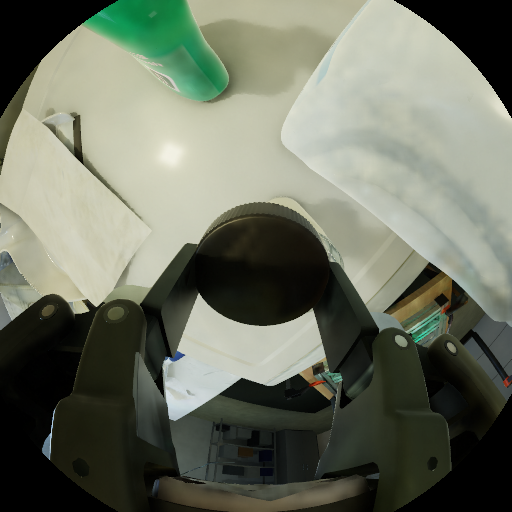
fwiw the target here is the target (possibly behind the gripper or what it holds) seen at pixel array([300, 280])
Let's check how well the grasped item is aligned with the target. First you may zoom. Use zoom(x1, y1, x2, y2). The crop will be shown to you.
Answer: zoom(110, 100, 370, 360)
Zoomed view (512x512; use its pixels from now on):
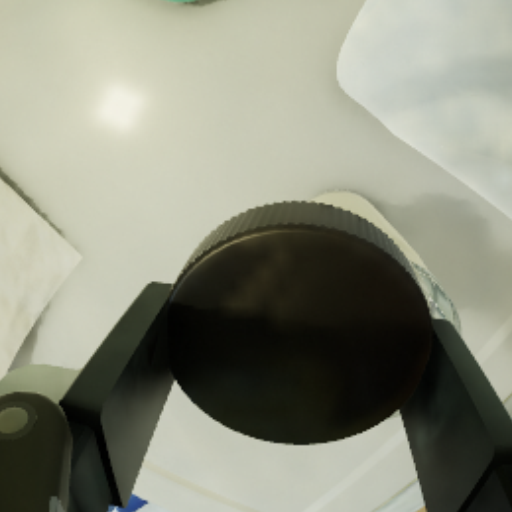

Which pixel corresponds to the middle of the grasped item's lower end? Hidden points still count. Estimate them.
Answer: (298, 320)

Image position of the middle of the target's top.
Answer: (375, 356)

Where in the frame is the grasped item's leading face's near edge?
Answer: (267, 202)

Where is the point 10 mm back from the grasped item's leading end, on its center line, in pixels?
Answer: (296, 349)

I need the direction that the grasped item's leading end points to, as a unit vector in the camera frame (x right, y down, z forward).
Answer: [0.05, -0.52, 0.85]

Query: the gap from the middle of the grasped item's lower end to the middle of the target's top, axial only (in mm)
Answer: 7

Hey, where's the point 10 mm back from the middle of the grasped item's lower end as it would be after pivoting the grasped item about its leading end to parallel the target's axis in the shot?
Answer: (298, 345)

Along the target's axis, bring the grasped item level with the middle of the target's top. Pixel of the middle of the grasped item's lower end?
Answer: (298, 306)

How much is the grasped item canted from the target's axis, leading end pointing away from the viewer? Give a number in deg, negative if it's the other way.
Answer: -5

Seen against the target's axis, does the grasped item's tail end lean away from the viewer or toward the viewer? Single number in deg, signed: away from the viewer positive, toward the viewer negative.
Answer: 5

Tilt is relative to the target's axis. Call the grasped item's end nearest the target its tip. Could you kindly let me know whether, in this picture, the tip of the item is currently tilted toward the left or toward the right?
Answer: The tip is tilted toward the right.

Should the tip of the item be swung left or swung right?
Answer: It should be swung left.

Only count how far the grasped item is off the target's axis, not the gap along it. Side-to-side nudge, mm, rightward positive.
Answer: 16 mm

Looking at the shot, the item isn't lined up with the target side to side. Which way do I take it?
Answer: Right

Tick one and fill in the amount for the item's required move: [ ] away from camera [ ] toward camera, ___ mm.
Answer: Away from camera, 17 mm

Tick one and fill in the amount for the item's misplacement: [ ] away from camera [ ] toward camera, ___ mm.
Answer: Toward camera, 17 mm
